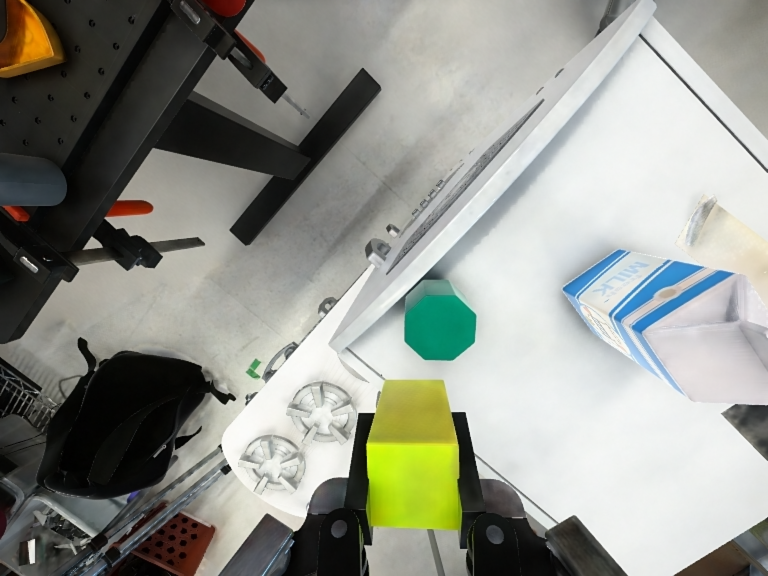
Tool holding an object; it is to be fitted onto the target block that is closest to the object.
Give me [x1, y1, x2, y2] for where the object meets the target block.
[330, 196, 710, 576]
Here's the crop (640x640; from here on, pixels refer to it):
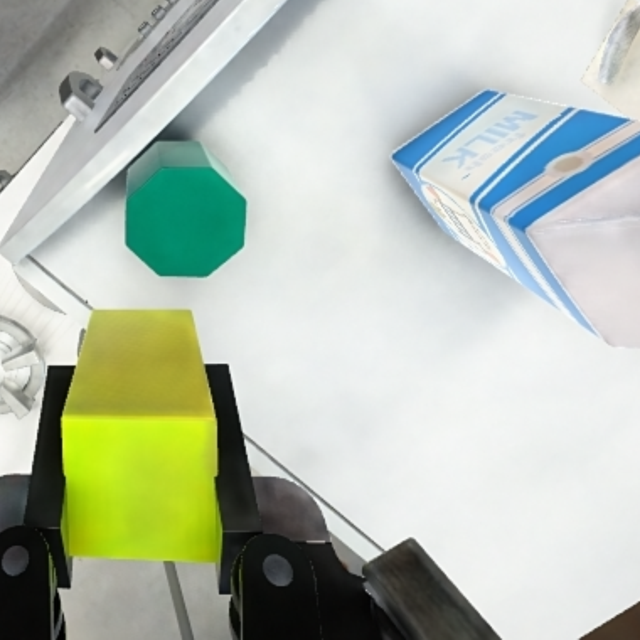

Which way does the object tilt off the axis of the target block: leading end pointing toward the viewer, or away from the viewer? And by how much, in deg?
9° away

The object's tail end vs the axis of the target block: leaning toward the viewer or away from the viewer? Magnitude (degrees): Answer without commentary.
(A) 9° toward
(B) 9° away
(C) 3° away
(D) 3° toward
A

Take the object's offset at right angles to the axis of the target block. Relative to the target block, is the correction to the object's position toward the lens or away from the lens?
Toward the lens

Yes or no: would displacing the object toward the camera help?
Yes

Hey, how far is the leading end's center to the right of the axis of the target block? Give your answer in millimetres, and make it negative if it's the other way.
-17.1

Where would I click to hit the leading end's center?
[142, 355]

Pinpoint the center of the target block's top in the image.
[185, 225]

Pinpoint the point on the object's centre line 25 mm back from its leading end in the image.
[141, 397]

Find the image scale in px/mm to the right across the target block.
3.2

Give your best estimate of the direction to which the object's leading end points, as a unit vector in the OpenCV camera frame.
[0.10, -0.08, 0.99]

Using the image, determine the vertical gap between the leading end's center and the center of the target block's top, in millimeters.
19.2

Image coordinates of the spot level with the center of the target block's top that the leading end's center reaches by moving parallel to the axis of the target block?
[142, 321]

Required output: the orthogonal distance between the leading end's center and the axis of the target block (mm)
36.7
